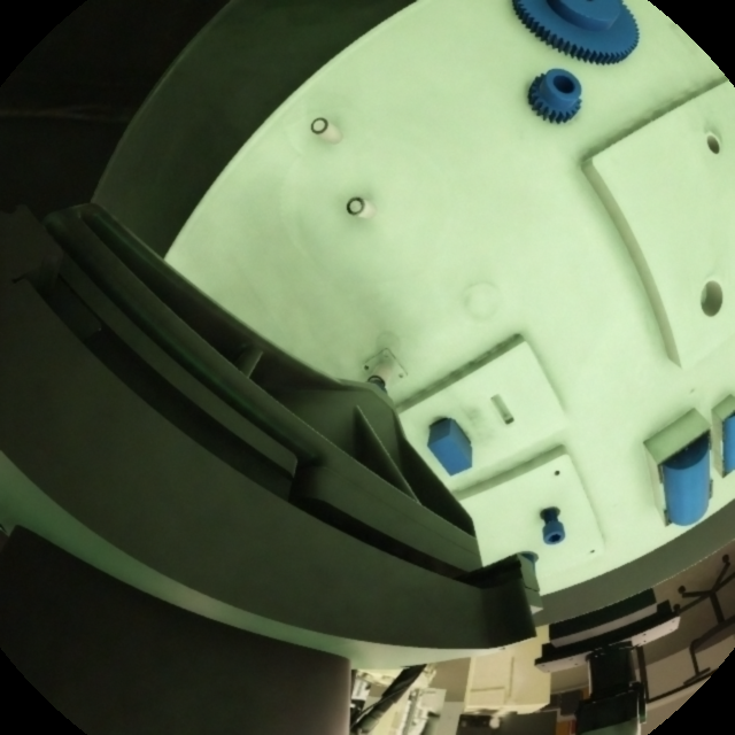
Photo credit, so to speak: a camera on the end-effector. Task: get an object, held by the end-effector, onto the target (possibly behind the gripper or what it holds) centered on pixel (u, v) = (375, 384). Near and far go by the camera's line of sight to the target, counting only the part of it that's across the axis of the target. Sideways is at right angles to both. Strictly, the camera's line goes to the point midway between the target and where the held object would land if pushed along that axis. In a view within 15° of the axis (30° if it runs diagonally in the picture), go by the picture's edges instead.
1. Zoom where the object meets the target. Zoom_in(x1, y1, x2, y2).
zoom_in(310, 320, 430, 440)
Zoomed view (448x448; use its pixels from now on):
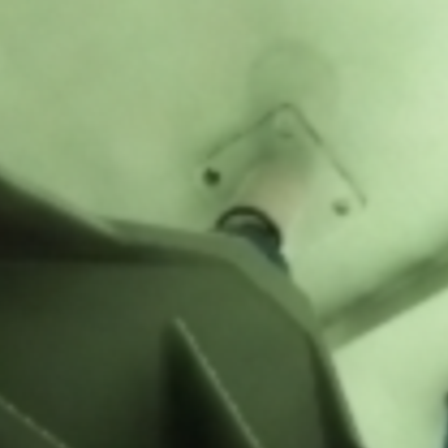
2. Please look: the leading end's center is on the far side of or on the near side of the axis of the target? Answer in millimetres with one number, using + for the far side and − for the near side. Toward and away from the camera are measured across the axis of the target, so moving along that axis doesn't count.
4.1
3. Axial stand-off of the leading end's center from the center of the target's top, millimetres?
2.7 mm
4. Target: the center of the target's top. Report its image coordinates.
(247, 240)
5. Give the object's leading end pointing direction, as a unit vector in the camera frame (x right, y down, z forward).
[0.24, -0.28, 0.93]
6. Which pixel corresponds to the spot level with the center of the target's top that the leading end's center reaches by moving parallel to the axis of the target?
(240, 271)
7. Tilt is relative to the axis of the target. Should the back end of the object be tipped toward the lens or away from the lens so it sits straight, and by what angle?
Away from the lens, 6.5°
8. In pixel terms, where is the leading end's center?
(234, 281)
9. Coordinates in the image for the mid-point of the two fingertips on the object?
(213, 308)
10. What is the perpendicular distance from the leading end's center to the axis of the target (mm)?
4.3
